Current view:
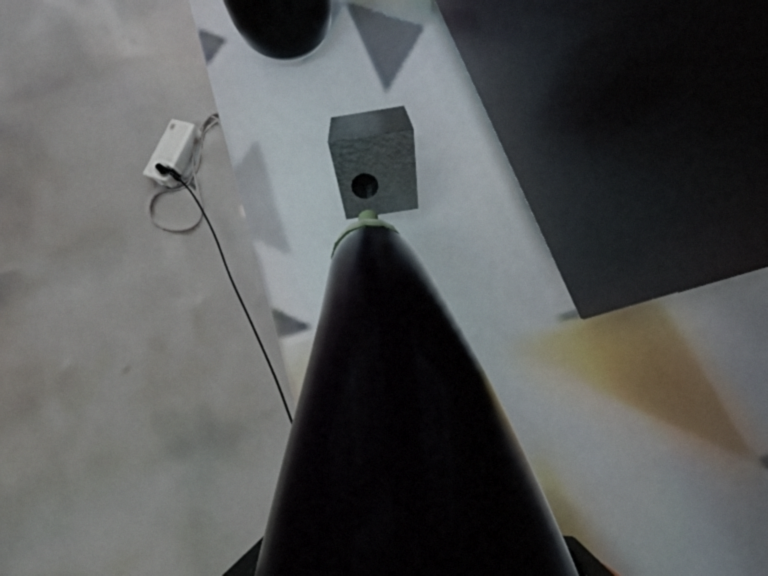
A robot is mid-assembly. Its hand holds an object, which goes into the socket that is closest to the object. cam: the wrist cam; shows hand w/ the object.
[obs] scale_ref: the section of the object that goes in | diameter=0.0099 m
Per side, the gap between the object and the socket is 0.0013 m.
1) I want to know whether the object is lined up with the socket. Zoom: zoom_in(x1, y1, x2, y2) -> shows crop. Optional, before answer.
zoom_in(300, 150, 450, 300)
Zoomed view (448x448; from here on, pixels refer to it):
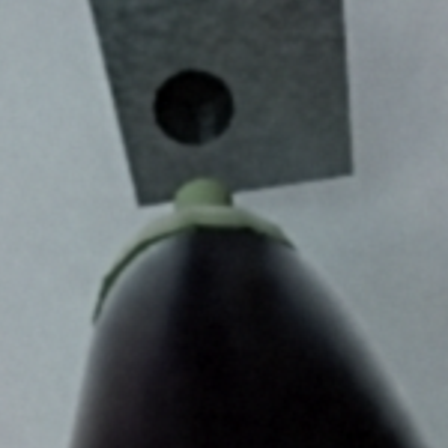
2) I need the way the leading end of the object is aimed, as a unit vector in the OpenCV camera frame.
[-0.06, -0.70, 0.71]
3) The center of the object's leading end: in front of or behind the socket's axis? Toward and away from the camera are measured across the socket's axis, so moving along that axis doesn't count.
behind
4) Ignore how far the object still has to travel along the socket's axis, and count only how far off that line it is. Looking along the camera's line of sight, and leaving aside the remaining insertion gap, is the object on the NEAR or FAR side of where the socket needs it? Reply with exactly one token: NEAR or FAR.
FAR
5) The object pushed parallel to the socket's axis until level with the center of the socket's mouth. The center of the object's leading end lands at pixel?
(198, 125)
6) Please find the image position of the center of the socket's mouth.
(193, 108)
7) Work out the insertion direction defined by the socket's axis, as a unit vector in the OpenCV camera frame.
[-0.08, -0.69, 0.72]
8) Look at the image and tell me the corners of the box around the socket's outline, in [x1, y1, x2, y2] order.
[152, 69, 234, 145]
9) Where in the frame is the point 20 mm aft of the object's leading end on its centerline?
(209, 296)
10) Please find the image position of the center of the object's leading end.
(204, 205)
